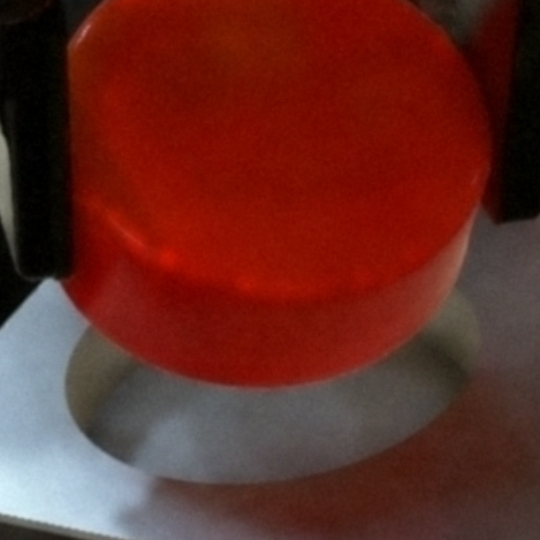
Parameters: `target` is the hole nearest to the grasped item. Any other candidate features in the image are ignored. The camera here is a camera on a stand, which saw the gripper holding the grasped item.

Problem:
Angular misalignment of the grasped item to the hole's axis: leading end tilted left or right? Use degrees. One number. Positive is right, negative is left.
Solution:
-10

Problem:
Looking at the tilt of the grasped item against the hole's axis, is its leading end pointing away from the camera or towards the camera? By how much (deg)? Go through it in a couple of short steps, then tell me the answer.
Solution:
If it were straight, the grasped item would be seen about 58° from end-on
It's seen about 35° from end-on
Its top leans 58 - 35 = 23° towards the camera, so its leading end points away from the camera
So: away, 23°

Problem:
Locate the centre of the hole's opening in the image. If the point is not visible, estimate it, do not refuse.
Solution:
[272, 353]

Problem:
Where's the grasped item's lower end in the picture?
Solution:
[256, 215]

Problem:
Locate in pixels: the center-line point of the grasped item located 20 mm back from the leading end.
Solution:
[274, 125]

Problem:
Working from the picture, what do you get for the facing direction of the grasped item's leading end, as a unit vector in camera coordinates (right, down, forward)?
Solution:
[-0.23, 0.55, 0.80]

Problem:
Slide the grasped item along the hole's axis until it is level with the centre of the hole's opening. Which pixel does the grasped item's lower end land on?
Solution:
[272, 353]

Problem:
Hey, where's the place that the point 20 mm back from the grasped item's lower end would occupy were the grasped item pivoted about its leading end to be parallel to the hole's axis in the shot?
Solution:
[240, 83]

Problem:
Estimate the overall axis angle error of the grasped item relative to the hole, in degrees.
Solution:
26°
